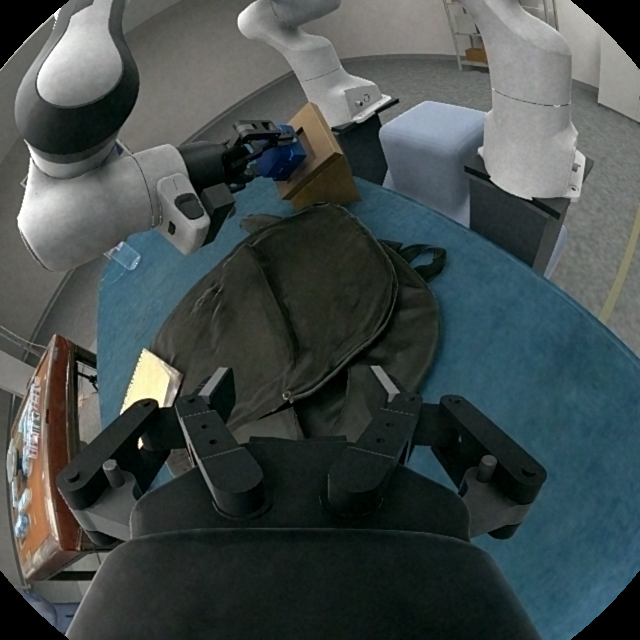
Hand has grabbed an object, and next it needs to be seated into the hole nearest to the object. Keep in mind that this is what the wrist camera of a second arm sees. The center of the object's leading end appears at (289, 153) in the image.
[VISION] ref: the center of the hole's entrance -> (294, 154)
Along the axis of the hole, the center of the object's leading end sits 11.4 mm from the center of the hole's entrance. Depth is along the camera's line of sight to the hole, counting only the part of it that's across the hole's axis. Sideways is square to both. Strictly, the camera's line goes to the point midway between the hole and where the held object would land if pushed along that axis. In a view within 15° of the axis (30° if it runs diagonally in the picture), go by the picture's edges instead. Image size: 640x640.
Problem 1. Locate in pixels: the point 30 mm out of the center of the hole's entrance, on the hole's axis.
(279, 151)
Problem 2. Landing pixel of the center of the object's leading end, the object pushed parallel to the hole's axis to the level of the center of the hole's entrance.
(294, 154)
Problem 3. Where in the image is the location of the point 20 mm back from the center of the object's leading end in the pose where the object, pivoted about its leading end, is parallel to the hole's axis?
(278, 151)
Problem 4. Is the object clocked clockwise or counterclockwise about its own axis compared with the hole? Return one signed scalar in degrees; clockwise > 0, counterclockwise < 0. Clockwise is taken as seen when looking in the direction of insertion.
-0.2
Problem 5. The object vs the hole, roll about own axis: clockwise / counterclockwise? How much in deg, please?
0.2° counterclockwise
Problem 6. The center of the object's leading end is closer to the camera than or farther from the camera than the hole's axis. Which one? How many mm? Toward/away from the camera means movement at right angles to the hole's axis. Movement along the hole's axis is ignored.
Can't tell exactly from this view: somewhere between 3.0 mm closer and 8.0 mm farther. A closer look or another angle would help.
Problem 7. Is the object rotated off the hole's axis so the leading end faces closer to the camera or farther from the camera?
closer
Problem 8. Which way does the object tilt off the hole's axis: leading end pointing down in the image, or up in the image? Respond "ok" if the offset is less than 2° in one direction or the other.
up
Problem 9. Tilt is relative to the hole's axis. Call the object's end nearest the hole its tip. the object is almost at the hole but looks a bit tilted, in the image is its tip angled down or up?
its tip is angled up.
